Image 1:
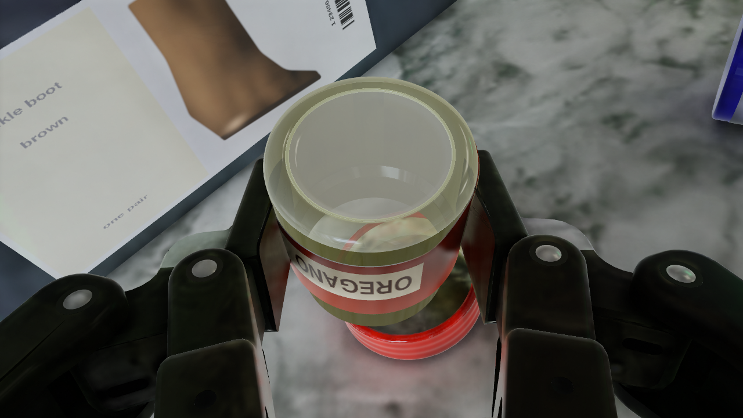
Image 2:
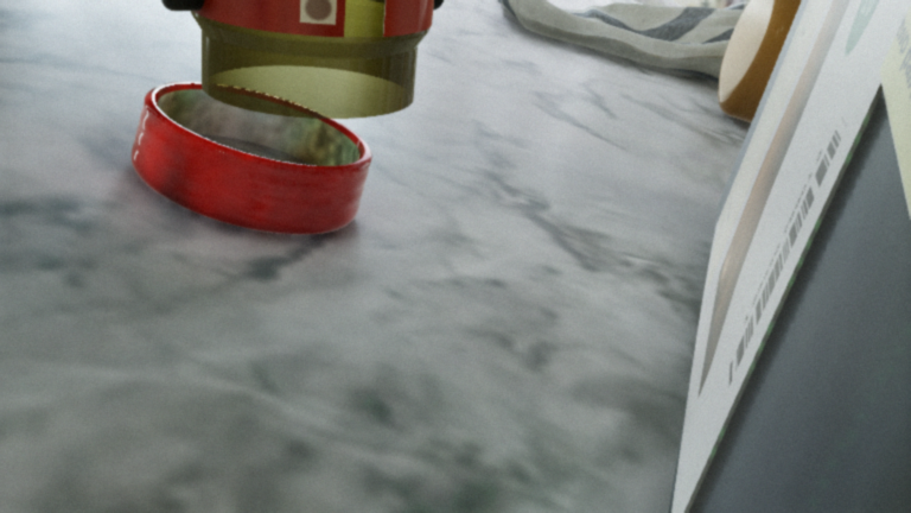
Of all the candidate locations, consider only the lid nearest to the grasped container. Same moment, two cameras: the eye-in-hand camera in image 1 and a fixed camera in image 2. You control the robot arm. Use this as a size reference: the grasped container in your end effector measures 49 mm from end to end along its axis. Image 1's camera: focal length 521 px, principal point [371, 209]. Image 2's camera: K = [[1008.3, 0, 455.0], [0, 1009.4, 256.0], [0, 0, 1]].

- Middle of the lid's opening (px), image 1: [404, 269]
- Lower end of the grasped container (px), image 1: [373, 257]
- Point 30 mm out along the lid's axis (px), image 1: [384, 207]
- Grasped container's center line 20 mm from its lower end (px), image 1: [372, 220]
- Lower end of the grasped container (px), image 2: [309, 90]
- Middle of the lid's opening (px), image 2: [262, 122]
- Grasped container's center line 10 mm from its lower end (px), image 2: [311, 38]
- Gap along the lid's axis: 8 mm
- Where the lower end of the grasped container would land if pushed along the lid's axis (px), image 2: [299, 128]
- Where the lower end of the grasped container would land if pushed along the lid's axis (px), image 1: [379, 271]
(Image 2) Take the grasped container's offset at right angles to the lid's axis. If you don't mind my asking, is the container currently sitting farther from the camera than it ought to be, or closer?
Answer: farther
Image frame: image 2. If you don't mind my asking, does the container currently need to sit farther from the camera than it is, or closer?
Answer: closer
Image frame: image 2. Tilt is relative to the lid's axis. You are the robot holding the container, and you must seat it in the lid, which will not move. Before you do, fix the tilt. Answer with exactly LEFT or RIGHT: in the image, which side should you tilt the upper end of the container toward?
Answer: RIGHT
